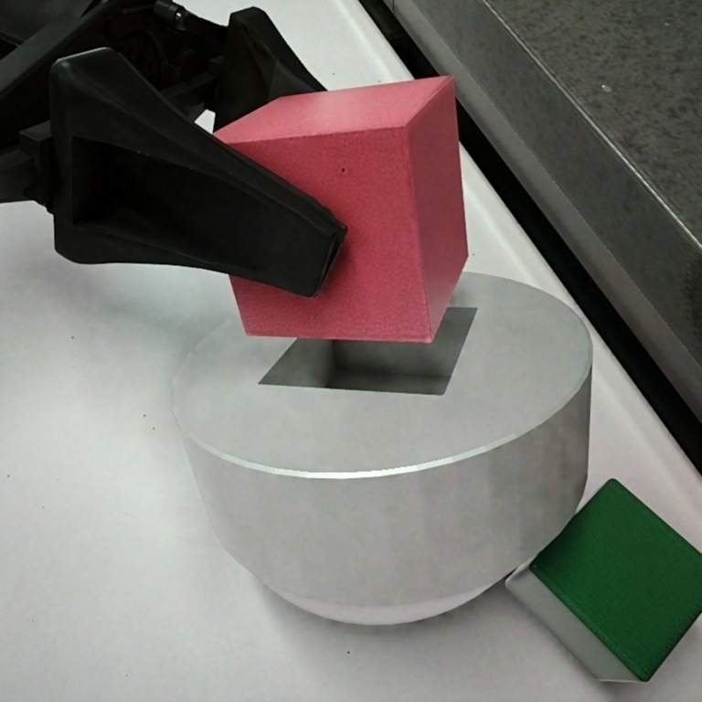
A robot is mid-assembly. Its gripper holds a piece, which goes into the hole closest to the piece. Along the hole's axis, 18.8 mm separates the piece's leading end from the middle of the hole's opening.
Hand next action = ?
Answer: Swing the piece's back end 4 degrees farther from the camera, pivoting on its leading end. Move the piece 1.1 mm right. Then push it straight in.
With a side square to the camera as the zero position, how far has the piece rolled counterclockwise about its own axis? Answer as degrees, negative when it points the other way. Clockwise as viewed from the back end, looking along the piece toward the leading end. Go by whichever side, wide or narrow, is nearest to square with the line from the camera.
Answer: -23
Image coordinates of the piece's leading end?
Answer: (364, 294)
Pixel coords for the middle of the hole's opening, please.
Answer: (374, 343)
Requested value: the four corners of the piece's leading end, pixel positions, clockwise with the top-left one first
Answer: (315, 258), (469, 256), (431, 343), (245, 336)
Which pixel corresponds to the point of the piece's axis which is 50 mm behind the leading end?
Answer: (338, 142)
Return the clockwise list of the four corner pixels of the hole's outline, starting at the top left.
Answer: (325, 305), (478, 307), (443, 396), (256, 384)
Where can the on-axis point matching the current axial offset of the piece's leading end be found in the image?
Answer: (367, 293)
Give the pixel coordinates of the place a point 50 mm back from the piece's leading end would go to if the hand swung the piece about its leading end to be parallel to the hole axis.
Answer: (341, 139)
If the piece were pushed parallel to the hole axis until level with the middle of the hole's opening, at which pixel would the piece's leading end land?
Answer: (371, 343)
